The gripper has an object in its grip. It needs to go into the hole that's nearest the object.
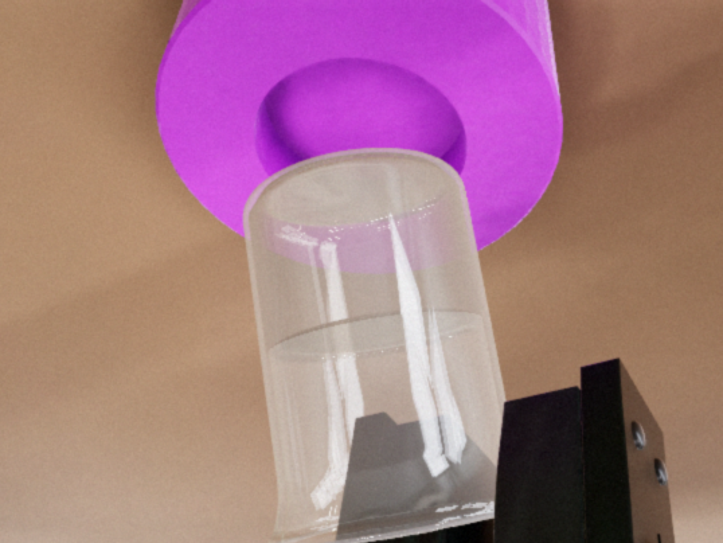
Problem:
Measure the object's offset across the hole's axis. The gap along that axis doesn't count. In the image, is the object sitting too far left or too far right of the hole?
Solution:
Left

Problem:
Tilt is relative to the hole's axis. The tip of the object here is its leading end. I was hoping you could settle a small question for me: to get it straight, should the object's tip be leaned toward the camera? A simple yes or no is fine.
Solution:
No

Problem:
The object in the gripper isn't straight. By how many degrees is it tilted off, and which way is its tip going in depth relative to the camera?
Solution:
23°, tip toward the camera

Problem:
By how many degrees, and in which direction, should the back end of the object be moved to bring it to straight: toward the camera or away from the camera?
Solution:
23°, toward the camera

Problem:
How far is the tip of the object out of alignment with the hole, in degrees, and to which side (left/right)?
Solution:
14 degrees, left

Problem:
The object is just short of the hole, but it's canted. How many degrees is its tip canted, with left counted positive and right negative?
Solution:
+14°

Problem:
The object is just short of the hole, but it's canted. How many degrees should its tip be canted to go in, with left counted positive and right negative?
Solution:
-14°

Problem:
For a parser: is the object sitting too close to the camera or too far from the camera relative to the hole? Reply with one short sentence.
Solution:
It is too close to the camera.
